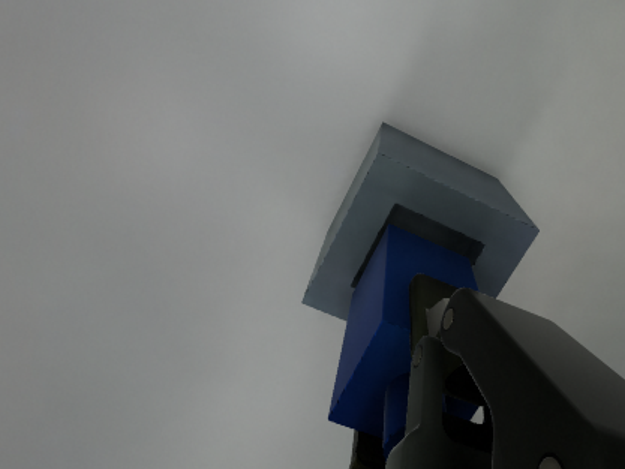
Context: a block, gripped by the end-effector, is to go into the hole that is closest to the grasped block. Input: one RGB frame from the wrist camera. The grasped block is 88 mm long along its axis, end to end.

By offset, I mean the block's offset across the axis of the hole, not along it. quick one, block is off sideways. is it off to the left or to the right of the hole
to the left
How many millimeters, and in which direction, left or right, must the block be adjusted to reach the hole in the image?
4.4 mm, right
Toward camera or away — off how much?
5.2 mm away from the camera.
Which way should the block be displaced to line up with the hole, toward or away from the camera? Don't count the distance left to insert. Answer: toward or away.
toward
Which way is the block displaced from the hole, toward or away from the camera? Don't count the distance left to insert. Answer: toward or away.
away
